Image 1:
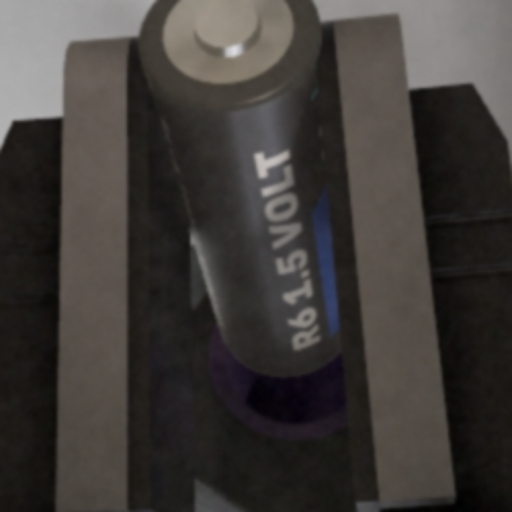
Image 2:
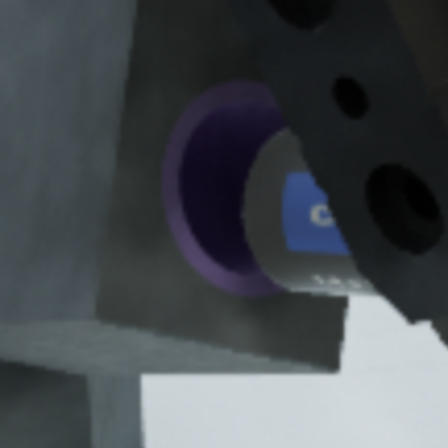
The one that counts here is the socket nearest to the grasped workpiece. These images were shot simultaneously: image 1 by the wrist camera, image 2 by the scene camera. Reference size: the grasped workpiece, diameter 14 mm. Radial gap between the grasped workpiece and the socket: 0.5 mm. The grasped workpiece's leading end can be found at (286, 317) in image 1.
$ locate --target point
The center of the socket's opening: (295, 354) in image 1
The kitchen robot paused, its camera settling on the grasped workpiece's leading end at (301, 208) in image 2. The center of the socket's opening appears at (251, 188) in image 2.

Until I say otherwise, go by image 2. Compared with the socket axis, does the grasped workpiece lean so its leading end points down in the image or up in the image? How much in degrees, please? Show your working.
Leading end at (301, 208)
10 mm back along its center line: (385, 211)
If it were straight, that would be at (379, 199)
The difference has a component of 11.8 px down in the image
At about 12.46 px/mm, that's 11.8 / 12.46 = 0.9 mm
Its back end leans asin(0.9 / 10) = 5° that way, so its leading end points up in the image
=> Up, 5°

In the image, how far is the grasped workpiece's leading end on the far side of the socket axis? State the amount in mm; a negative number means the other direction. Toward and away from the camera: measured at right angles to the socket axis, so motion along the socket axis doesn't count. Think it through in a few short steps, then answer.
Image 2: leading end at (301, 208), socket at (251, 188)
Image 1: leading end at (286, 317), socket at (295, 354)
Let g be the gap along the axis, d the offset away from image 2's camera, and s the offset downward in image 2
s ≈ 2.1 mm
In image 2 it looks 3.9 mm out along the axis: 0.61 g + 0.79 d - 0.01 s = 3.9
In image 1 it looks -0.3 mm across the axis (right is positive): -0.9 d + 0.43 s = -0.3
Solving: g = 4.7 mm, d = 1.3 mm
=> 1.3
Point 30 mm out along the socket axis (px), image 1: (275, 240)
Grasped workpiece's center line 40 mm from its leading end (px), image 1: (240, 93)
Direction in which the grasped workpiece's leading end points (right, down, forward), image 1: [0.16, 0.56, 0.81]
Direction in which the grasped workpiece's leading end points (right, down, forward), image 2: [-0.71, -0.10, 0.69]
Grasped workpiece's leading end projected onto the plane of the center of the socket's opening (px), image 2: (266, 211)
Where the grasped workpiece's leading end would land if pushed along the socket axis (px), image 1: (289, 332)

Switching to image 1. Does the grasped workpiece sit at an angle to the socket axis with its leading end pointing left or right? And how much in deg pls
Right, 1°
